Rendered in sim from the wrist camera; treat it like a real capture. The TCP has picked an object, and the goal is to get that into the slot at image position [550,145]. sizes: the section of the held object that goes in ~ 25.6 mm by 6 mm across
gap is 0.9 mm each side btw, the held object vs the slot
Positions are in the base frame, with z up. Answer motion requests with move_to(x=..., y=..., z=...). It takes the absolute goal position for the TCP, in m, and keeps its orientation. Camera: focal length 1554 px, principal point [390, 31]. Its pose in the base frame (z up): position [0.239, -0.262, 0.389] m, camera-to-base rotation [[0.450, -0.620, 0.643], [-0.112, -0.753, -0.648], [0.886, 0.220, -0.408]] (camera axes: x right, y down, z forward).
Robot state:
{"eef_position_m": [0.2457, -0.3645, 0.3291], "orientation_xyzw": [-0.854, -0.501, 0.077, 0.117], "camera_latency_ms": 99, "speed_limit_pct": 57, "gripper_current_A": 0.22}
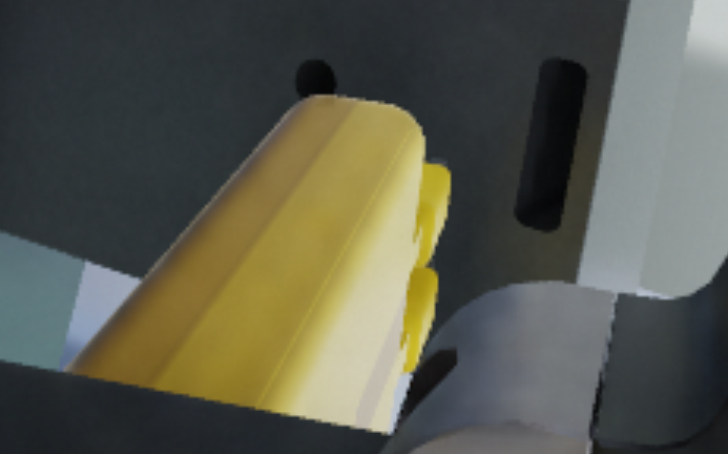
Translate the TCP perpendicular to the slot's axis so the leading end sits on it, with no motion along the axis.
move_to(x=0.2539, y=-0.3523, z=0.3418)
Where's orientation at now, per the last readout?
[-0.854, -0.501, 0.077, 0.117]
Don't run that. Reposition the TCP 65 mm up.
move_to(x=0.2457, y=-0.3645, z=0.3941)
